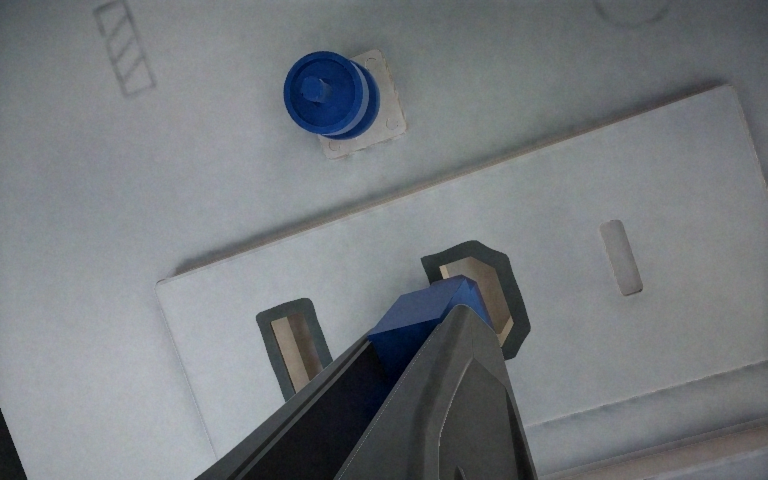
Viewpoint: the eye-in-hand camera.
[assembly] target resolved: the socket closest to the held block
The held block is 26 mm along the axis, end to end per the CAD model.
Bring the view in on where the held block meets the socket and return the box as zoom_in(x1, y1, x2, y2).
zoom_in(340, 210, 550, 420)
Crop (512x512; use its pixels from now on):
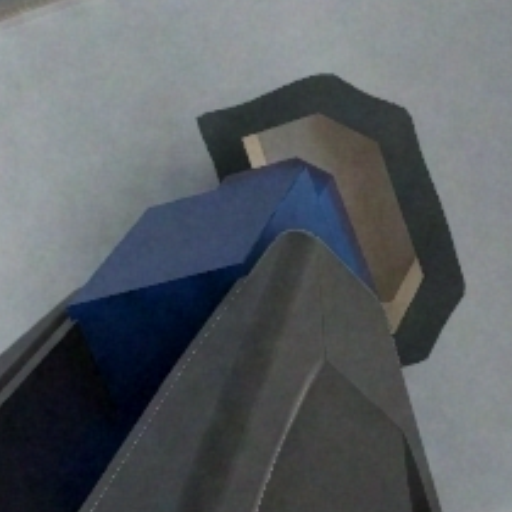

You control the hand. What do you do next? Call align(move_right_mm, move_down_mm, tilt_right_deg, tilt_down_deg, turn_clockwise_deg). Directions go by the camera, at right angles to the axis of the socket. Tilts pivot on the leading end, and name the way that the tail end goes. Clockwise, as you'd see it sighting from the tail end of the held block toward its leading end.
align(1.9, -1.0, 11, -12, 0)
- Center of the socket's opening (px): (340, 231)
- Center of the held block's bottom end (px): (312, 264)
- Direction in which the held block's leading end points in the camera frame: [0.33, -0.31, 0.89]
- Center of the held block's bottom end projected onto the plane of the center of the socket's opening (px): (316, 244)
